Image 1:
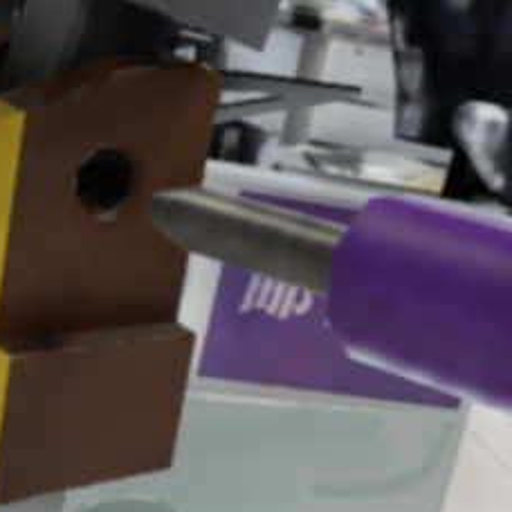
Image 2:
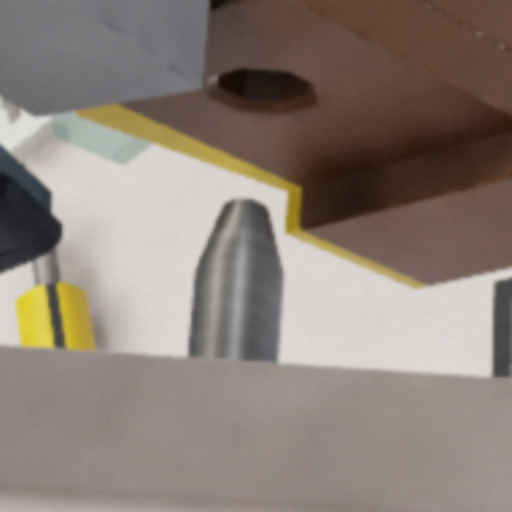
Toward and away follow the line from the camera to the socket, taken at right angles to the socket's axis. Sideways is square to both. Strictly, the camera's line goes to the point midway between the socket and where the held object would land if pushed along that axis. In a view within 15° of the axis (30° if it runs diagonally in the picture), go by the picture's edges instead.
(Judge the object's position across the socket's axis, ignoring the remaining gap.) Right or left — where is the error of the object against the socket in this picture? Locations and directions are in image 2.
Left

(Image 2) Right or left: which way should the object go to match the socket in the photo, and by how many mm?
Right, 0.7 mm

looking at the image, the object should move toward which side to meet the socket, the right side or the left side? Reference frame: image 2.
the right side

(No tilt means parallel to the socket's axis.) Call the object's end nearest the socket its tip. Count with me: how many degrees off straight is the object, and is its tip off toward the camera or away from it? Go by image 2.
8 degrees, away from the camera.

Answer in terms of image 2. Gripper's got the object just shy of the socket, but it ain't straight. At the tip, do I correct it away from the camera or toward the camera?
Toward
